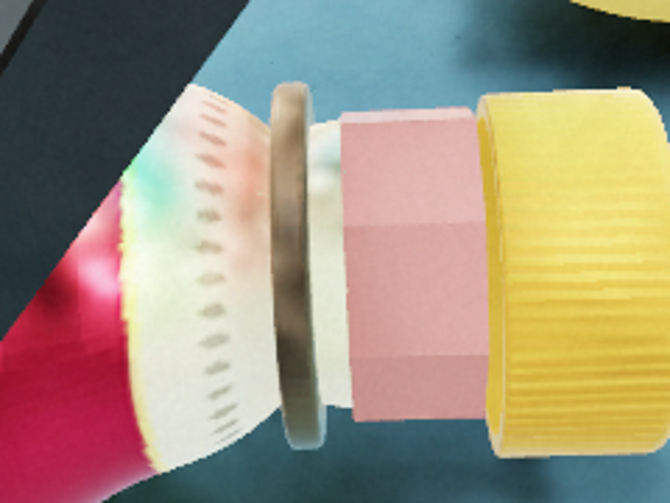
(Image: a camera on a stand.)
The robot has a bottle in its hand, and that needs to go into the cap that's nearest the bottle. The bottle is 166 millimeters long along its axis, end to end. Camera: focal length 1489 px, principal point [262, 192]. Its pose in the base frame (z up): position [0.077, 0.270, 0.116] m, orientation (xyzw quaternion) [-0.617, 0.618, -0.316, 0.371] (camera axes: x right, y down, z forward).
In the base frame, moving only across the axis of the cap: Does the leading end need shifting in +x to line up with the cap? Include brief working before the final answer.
Move down in the image ≈ 1.7 mm, along [-0.57, 0.00, -0.82]
Move away from the camera ≈ 4.3 mm, along [0.82, 0.00, -0.57]
x: 1.7 × -0.57 + 4.3 × 0.82 = 2.6 mm
=> Yes
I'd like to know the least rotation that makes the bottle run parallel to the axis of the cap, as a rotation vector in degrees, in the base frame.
[1, 0, 0]
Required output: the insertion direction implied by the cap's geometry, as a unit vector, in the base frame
[0.00, -1.00, 0.00]
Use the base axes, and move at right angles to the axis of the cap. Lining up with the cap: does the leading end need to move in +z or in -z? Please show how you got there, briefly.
Move down in the image ≈ 1.7 mm, along [-0.57, 0.00, -0.82]
Move away from the camera ≈ 4.3 mm, along [0.82, 0.00, -0.57]
z: 1.7 × -0.82 + 4.3 × -0.57 = -3.8 mm
=> -z
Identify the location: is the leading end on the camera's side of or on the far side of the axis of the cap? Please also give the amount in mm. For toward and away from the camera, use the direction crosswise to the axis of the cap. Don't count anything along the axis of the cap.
Unclear from this view: probably between 15.0 mm to the camera's side and 0.0 mm. I'd look again from closer, or from another side.
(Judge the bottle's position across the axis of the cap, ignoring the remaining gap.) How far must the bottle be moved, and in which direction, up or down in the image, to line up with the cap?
1.7 mm down
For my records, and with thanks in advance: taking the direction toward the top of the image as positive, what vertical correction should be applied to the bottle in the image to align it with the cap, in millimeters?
-1.7 mm
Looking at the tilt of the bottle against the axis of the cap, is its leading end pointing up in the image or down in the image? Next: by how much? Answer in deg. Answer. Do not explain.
0°
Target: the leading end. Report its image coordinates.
[476, 258]
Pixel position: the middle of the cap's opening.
[487, 274]
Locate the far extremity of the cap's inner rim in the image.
[475, 274]
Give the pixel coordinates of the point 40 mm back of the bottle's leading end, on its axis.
[80, 273]
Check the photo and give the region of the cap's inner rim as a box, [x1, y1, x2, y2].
[473, 115, 503, 435]
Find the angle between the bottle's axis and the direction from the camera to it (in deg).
86°
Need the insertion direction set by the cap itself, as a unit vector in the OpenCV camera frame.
[1.00, -0.04, -0.07]
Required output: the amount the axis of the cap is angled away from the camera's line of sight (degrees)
85°
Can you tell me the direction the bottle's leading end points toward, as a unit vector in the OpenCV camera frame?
[1.00, -0.04, -0.08]
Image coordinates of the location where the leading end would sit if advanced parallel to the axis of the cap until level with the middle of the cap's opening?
[489, 257]
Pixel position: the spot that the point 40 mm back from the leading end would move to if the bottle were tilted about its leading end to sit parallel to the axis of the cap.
[79, 272]
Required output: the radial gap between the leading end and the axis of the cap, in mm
4.6 mm
